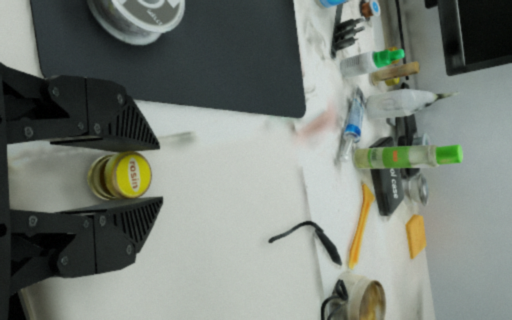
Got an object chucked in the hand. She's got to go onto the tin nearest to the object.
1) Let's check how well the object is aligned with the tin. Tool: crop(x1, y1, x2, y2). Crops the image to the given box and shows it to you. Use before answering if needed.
crop(50, 120, 150, 220)
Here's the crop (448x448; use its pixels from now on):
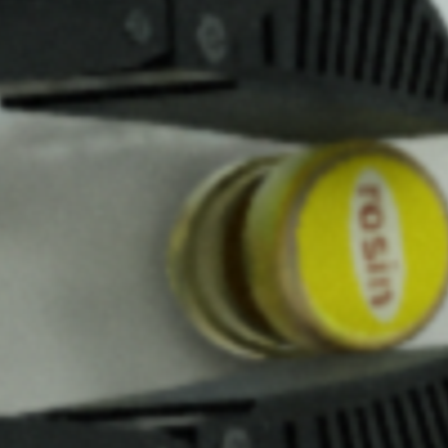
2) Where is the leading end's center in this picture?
[339, 248]
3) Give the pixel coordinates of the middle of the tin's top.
[310, 254]
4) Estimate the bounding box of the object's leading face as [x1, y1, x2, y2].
[242, 144, 425, 354]
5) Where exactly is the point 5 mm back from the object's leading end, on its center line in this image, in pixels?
[362, 246]
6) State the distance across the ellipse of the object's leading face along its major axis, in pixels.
210
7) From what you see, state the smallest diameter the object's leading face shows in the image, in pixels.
181
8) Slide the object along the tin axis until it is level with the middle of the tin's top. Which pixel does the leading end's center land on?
[326, 249]
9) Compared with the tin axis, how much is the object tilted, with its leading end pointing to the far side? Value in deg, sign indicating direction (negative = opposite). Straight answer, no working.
-14
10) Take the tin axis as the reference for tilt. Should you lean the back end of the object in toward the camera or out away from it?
toward
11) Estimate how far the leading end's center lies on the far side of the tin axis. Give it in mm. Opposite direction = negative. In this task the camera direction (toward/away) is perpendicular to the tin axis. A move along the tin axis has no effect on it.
+2.3
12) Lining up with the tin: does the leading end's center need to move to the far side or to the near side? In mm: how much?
2.3 mm to the near side
